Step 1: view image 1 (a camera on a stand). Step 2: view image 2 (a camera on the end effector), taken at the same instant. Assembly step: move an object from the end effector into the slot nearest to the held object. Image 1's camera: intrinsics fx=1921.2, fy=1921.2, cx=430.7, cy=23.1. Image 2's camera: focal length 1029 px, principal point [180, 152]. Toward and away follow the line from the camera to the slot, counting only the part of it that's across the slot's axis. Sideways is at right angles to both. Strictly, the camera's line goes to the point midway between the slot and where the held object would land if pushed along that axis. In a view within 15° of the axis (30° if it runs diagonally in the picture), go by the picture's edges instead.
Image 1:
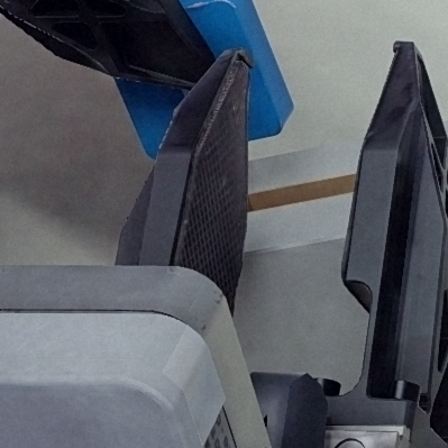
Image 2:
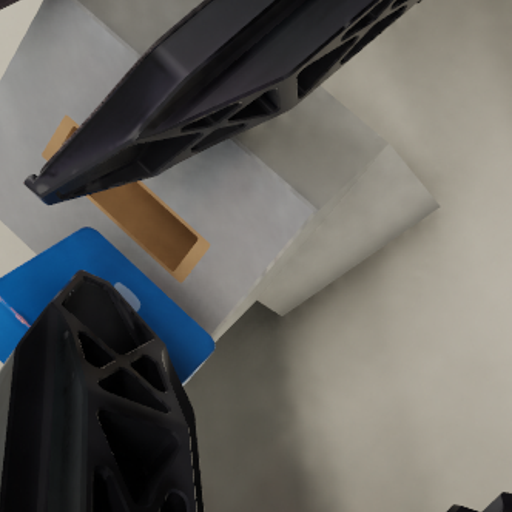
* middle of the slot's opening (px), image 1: [311, 191]
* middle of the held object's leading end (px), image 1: [223, 138]
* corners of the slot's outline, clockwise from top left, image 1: [247, 194], [389, 166], [377, 187], [232, 215]
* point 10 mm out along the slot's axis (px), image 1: [295, 148]
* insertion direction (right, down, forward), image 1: [0.29, 0.92, 0.28]
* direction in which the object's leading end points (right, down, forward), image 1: [0.32, 0.88, 0.34]
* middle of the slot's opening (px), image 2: [123, 198]
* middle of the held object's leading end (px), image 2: [141, 298]
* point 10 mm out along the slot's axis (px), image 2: [95, 216]
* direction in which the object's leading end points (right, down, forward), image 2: [0.42, -0.24, 0.87]
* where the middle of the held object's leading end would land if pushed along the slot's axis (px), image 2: [177, 268]
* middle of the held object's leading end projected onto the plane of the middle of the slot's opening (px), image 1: [244, 197]

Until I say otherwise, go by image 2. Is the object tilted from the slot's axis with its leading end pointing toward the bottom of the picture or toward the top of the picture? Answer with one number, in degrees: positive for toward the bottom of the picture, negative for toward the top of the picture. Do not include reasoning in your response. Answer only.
0.7

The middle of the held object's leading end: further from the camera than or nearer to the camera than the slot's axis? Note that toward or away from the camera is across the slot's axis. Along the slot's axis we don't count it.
nearer

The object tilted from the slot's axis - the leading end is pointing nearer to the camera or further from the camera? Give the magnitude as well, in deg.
4.4 deg further

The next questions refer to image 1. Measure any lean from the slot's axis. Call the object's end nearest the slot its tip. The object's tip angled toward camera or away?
away

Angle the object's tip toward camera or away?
toward
